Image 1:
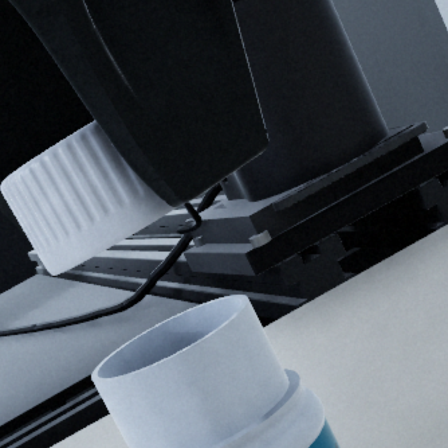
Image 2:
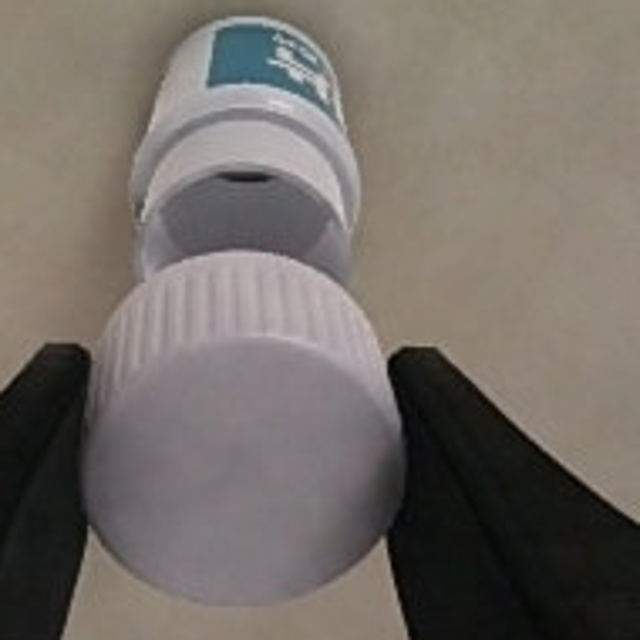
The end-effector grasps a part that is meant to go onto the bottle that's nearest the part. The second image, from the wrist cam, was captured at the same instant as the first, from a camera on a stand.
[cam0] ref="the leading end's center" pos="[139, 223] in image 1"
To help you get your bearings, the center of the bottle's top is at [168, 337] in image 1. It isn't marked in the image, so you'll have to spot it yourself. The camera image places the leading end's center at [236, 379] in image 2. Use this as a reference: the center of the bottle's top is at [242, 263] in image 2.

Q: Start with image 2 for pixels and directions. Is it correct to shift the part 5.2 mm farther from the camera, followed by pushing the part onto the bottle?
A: Not yet. That move goes the wrong way. Swing the part's rear end 4 degrees left, pivoting on its leading end. Shift the part 5.2 mm closer to the camera. Then slide it straight on.
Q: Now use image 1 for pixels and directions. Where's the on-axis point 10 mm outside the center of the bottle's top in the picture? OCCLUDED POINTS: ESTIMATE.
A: [142, 286]
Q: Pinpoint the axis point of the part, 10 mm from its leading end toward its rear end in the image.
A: [110, 173]
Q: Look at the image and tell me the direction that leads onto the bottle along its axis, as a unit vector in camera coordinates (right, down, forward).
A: [0.46, 0.86, 0.21]
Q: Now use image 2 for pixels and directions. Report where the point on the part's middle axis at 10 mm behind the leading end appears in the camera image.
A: [240, 431]
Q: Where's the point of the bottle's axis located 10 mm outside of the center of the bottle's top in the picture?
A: [241, 300]
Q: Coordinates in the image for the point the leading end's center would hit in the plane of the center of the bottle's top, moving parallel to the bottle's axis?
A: [240, 295]
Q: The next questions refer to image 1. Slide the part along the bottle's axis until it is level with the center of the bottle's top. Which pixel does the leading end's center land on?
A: [190, 322]
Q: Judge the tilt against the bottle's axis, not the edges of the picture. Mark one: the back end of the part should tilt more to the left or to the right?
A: right
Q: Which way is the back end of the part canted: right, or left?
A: It's canted left.
